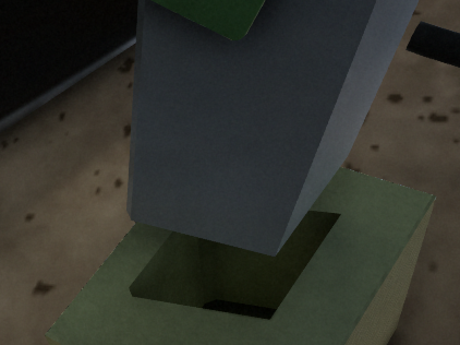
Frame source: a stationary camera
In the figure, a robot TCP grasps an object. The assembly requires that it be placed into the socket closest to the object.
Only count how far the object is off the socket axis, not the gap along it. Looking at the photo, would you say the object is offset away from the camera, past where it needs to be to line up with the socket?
Yes

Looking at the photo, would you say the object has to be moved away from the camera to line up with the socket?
No

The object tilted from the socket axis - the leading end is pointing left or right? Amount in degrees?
left, 11°

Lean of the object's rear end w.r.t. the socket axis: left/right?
right

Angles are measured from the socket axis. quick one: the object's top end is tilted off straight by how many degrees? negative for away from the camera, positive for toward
+4°

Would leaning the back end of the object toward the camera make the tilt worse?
Yes

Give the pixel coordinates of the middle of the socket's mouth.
[232, 253]

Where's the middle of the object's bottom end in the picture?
[236, 185]

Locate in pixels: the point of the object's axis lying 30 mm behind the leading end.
[271, 56]

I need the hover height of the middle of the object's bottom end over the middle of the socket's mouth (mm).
16.6 mm

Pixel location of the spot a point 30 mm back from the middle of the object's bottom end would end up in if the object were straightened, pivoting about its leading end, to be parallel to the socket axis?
[231, 50]

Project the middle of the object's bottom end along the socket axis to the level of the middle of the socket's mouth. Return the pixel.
[238, 240]

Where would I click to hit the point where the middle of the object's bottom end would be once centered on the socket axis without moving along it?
[229, 199]
